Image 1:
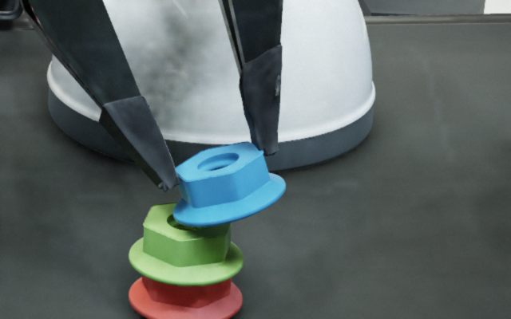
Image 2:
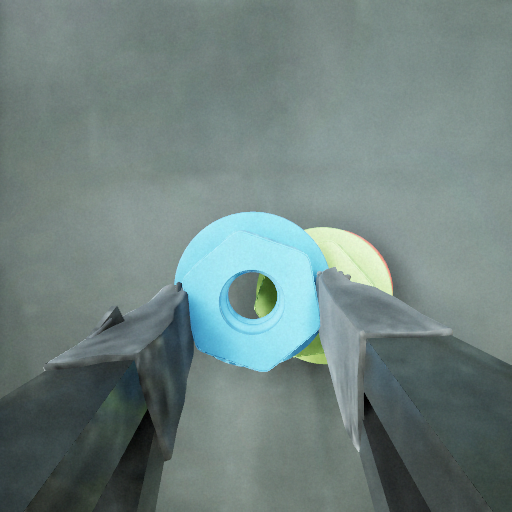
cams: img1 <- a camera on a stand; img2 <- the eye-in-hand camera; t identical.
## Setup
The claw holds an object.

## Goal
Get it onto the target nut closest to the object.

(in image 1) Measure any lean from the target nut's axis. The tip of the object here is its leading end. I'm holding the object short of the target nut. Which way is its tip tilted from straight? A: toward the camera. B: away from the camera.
A

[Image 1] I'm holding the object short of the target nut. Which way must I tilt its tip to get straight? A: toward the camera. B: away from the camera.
B

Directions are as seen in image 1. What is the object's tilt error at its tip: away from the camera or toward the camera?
The tip is off by 4° toward the camera.

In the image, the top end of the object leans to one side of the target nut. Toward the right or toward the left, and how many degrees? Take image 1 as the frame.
Toward the left, 19°

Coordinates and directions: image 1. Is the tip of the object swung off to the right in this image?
Yes.

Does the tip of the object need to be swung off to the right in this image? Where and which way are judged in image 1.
No.

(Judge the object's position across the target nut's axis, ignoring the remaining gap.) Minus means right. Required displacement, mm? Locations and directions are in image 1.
12.0 mm

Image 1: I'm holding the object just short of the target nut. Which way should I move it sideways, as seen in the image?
Left.

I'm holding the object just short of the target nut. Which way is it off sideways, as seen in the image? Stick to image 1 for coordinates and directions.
Right.
